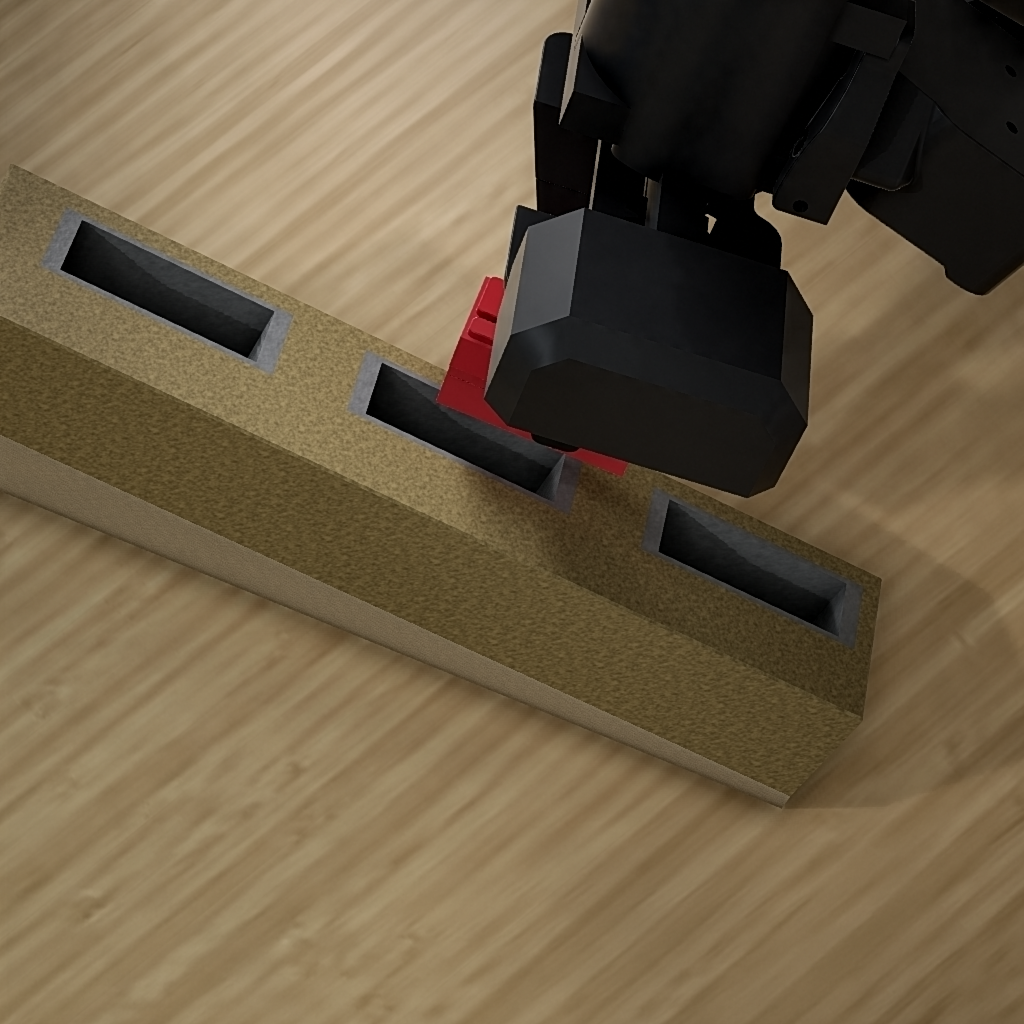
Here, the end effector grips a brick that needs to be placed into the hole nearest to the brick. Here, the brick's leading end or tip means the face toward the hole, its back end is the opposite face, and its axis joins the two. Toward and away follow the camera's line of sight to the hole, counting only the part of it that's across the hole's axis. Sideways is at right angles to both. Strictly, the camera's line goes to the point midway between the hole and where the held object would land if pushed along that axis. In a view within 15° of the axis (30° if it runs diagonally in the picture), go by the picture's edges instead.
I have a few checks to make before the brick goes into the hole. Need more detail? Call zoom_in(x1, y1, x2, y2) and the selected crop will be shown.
zoom_in(250, 180, 730, 660)
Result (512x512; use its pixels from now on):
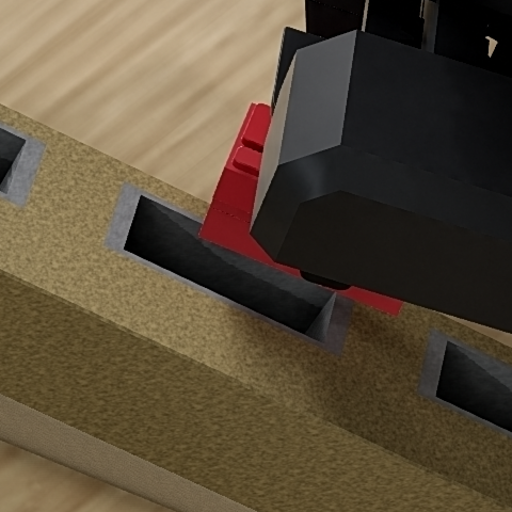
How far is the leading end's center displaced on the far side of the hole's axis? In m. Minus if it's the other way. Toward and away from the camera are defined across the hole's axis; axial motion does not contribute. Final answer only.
0.0106
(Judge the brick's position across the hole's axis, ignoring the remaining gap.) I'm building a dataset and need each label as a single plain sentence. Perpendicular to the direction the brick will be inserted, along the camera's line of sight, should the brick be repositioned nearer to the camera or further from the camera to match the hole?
It should be repositioned nearer to the camera.
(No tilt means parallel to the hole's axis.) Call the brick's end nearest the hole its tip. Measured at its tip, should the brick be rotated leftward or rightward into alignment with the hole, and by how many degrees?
Leftward, 9°
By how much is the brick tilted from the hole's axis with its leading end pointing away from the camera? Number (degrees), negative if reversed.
-1
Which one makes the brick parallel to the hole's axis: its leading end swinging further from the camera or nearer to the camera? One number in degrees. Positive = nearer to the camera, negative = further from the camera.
-1
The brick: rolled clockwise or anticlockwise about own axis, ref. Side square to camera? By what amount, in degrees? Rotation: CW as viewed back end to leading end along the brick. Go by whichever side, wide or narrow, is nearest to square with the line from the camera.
2° anticlockwise
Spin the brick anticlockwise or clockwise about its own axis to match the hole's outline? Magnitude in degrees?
5° anticlockwise
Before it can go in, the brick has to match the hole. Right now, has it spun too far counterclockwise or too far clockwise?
clockwise
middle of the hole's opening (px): [232, 269]
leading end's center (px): [305, 254]
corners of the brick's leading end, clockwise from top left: [215, 193], [411, 272], [396, 317], [197, 236]
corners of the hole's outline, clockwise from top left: [140, 194], [337, 288], [323, 343], [123, 249]
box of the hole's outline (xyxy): [123, 194, 337, 343]
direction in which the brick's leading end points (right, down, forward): [-0.29, 0.67, 0.69]
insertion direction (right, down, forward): [-0.42, 0.57, 0.70]
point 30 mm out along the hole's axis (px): [288, 187]
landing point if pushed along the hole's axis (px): [293, 272]
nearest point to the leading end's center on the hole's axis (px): [244, 251]
